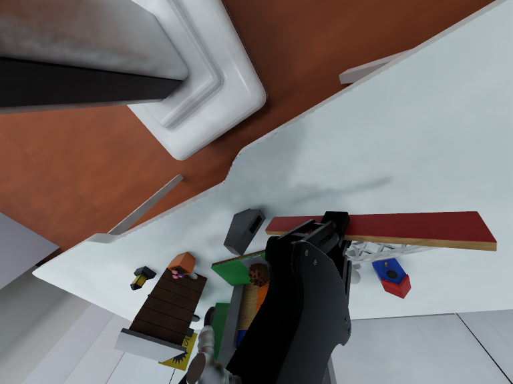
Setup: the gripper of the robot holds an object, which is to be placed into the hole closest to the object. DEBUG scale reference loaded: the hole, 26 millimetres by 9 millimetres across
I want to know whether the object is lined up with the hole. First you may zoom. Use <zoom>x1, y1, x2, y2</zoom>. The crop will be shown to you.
<zoom>220, 160, 320, 260</zoom>
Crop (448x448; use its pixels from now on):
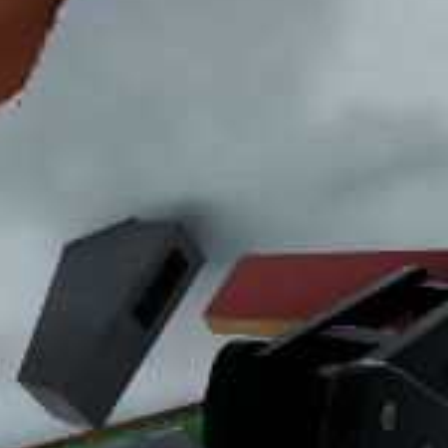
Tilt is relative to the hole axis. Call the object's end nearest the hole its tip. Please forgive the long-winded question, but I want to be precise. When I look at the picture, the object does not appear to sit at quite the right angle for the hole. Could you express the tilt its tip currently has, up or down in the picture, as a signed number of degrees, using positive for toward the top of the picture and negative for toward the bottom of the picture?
-3°
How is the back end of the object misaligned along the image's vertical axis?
Tilted up
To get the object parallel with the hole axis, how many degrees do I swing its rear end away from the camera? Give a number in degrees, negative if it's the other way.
-1
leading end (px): (226, 293)
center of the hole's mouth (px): (161, 287)
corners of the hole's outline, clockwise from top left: (175, 245), (189, 265), (146, 332), (129, 312)
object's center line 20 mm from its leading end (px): (288, 294)
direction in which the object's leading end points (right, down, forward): [-0.71, 0.14, 0.69]
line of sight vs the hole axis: 44°
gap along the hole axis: 0.026 m
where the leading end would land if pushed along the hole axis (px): (161, 286)
